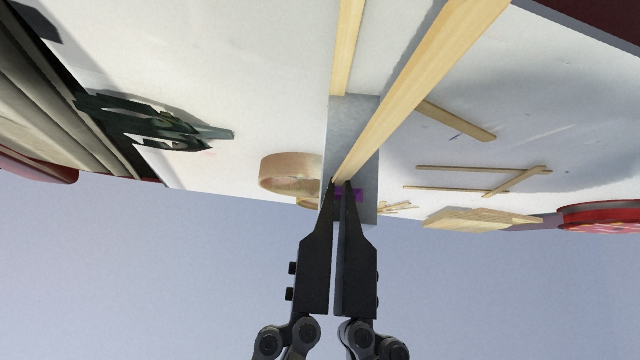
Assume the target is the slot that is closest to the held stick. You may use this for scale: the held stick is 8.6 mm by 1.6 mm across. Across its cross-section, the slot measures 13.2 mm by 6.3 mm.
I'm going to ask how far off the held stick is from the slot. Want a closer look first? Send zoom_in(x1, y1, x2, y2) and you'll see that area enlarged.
zoom_in(270, 130, 370, 230)
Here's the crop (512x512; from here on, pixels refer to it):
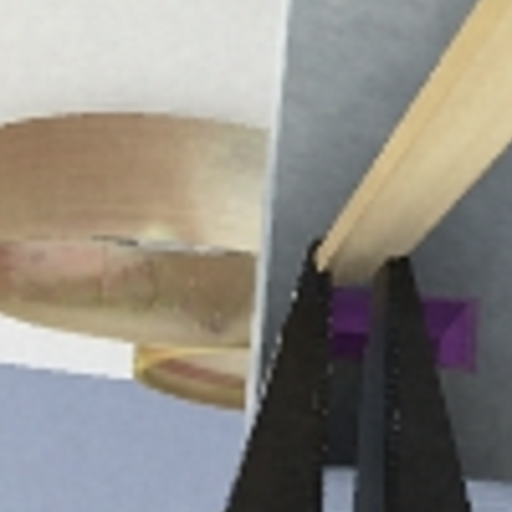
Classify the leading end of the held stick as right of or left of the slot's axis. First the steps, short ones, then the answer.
Leading end at (345, 276), slot at (399, 328)
Gap along the axis ≈ 5.3 mm
Pushed straight in, it lands at (339, 289)
Its miss has a component of 58.7 px left
Scale that way ≈ 10.02 px/mm
Offset = 58.7 / 10.02 = 5.9 mm
Answer: left
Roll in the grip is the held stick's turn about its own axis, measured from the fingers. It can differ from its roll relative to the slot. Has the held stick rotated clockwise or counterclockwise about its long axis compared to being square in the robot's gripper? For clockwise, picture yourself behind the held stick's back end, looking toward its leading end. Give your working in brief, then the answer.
Across its leading end, its midline runs from (342, 267) to (347, 284)
Square in the fingers, that would run from (345, 267) to (344, 284)
So it's rolled about 21° counterclockwise
Answer: counterclockwise
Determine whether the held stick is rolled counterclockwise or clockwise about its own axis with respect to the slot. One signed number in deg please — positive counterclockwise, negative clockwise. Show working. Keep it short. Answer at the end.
Across its leading end, its midline runs from (342, 267) to (347, 284)
Matched to the slot, that would run from (345, 267) to (344, 284)
So it's rolled about 20° counterclockwise
Answer: 20
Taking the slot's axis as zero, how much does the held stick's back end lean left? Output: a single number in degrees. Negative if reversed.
-4
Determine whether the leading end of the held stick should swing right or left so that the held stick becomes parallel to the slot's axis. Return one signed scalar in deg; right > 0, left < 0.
4
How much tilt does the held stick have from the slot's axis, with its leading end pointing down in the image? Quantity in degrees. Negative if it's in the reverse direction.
-2
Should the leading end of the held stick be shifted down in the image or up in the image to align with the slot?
down
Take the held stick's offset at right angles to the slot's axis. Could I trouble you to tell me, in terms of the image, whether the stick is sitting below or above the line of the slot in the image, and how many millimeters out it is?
Above, 4.0 mm
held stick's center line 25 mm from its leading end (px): (396, 210)
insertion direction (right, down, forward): [-0.04, 0.26, 0.96]
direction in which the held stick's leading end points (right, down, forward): [-0.11, 0.22, 0.97]
